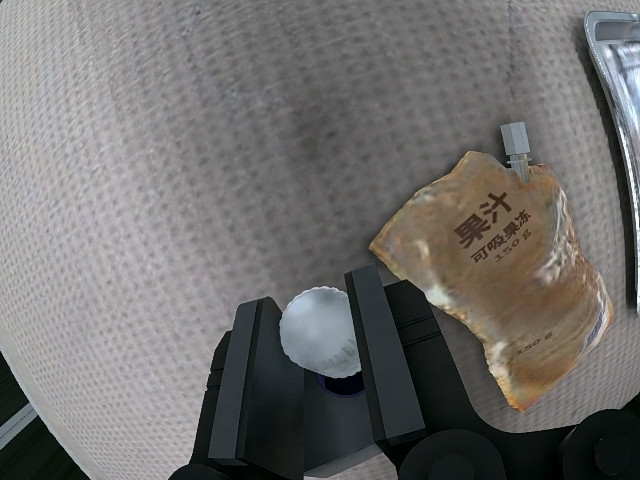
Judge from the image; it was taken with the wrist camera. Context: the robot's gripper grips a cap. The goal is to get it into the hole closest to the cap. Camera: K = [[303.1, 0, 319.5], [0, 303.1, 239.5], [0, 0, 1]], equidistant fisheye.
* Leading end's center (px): (340, 344)
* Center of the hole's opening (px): (347, 365)
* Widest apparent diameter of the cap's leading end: 69 px
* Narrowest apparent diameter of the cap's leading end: 65 px
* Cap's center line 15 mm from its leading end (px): (323, 331)
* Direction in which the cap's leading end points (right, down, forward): [0.31, 0.51, 0.80]
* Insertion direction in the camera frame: [0.22, 0.71, 0.67]
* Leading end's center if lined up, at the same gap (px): (339, 344)
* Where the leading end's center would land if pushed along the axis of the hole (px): (348, 365)

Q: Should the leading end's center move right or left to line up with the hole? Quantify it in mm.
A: 0 mm

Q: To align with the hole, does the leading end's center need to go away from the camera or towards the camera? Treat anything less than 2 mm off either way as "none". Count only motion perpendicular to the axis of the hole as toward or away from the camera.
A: none

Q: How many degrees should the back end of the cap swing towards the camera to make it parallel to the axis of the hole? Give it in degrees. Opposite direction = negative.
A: -11
